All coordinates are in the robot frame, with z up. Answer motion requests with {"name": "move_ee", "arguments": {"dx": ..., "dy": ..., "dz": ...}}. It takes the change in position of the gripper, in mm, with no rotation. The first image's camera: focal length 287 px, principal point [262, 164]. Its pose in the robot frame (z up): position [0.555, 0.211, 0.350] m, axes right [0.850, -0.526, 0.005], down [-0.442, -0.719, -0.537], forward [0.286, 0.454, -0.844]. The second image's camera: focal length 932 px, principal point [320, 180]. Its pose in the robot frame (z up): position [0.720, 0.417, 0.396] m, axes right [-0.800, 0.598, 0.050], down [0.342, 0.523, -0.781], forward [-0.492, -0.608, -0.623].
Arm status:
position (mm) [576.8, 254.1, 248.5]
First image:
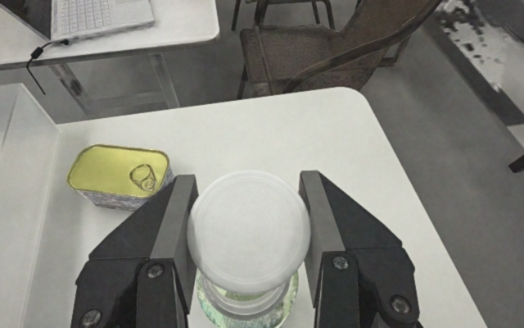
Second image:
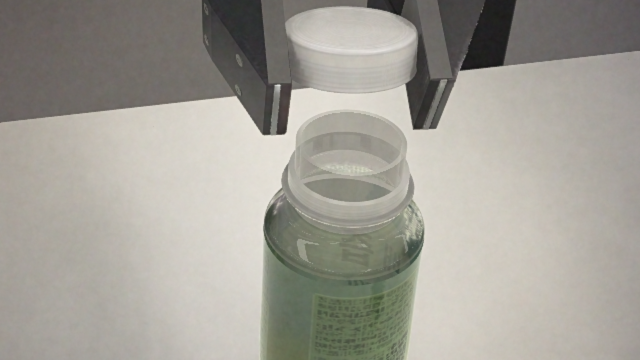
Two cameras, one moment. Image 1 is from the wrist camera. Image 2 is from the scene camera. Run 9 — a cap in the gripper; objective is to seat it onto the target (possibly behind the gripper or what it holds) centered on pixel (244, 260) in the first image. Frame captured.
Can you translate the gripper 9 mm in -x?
{"name": "move_ee", "arguments": {"dx": -9.0, "dy": 0.0, "dz": 0.0}}

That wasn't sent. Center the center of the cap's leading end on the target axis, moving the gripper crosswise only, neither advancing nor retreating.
{"name": "move_ee", "arguments": {"dx": -3.8, "dy": -0.2, "dz": 0.0}}
